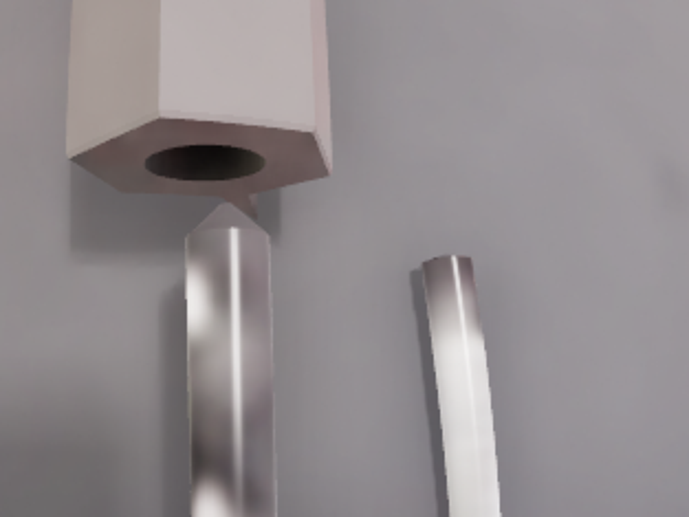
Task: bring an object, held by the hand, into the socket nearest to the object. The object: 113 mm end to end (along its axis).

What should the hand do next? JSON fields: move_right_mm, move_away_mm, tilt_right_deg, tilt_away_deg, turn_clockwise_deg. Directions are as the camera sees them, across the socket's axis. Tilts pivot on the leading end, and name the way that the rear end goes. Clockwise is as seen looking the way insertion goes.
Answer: {"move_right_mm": -2.0, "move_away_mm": -1.5, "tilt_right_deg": -1, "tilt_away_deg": 0, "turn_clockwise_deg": 0}
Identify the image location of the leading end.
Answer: (226, 204)
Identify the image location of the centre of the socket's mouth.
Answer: (204, 164)
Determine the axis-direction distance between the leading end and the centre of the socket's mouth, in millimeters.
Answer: 4 mm
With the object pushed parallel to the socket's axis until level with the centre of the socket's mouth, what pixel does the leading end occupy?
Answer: (226, 168)
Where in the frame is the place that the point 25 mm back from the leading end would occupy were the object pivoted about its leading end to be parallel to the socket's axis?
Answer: (228, 459)
